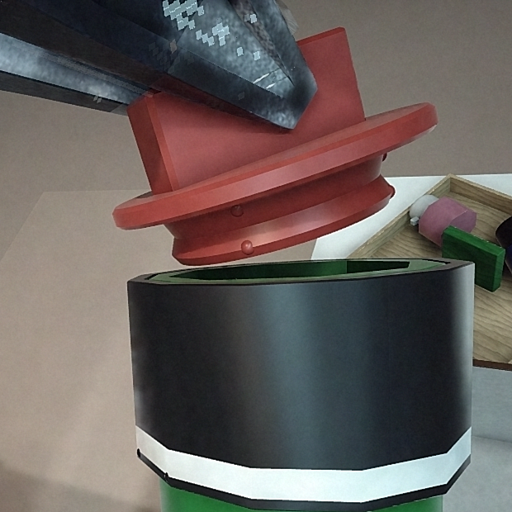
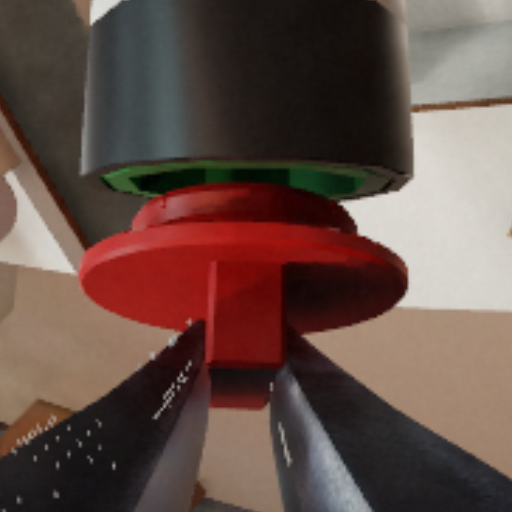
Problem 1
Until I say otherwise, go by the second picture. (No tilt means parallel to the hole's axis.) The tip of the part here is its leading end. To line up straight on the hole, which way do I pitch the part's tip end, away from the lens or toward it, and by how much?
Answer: Toward the lens, 15.9°
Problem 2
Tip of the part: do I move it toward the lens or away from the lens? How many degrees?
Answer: Toward the lens, 15.9°
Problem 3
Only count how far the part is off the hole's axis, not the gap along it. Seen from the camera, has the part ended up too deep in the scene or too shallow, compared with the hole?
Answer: Too shallow
